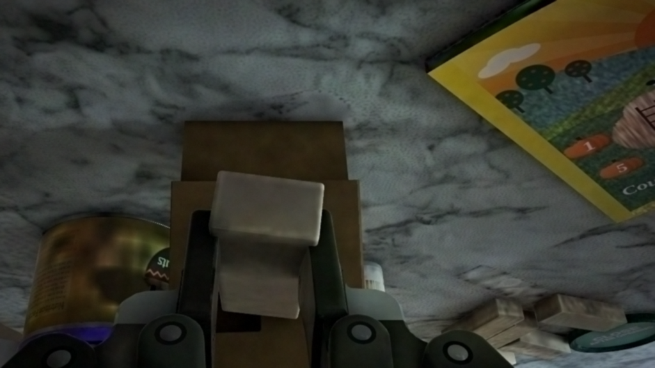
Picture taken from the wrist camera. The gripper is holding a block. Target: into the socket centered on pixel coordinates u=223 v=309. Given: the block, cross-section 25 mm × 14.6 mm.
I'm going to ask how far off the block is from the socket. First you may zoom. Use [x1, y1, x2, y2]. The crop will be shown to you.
[100, 78, 390, 368]
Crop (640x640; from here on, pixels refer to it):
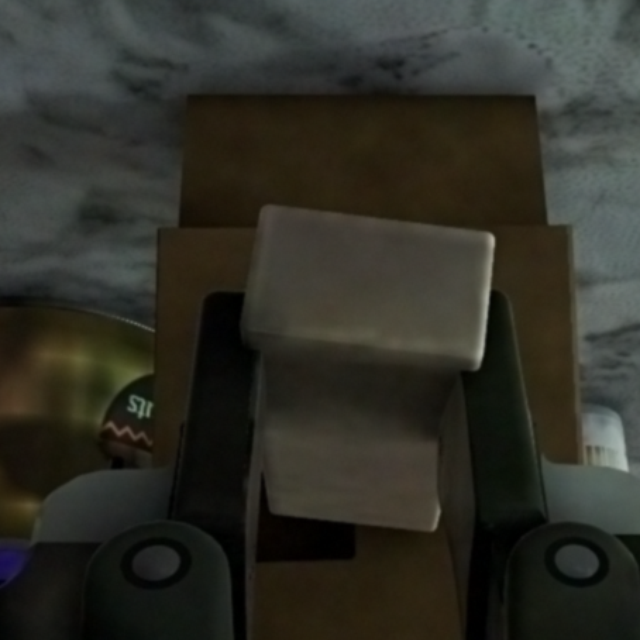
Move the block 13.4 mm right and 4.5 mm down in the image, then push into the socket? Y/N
No. That move goes the wrong way. Swing the block's back end 11 degrees down in the image, pivoting on its leading end. Twist it 8 degrees counterclockwise, as seen from its back end. Move the block 13.4 mm left and 4.5 mm down in the image. Then slide it straight in.
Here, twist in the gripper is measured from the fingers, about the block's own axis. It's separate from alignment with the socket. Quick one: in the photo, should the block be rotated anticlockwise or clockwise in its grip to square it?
It should be rotated anticlockwise in its grip.
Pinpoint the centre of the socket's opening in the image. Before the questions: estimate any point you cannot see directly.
(272, 511)
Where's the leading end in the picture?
(358, 477)
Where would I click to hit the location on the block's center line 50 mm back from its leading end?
(365, 363)
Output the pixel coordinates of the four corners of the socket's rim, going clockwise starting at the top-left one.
(190, 463), (354, 459), (355, 559), (188, 564)
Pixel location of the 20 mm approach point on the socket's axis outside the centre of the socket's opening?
(265, 503)
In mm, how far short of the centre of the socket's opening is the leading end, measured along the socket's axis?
Hard to tell from nearly end-on: probably 7 to 31 mm. A look from the side would help.
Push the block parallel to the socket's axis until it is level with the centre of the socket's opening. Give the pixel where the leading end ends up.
(358, 483)
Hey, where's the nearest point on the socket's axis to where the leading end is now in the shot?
(268, 506)
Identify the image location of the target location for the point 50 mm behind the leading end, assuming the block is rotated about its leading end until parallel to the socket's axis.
(361, 443)
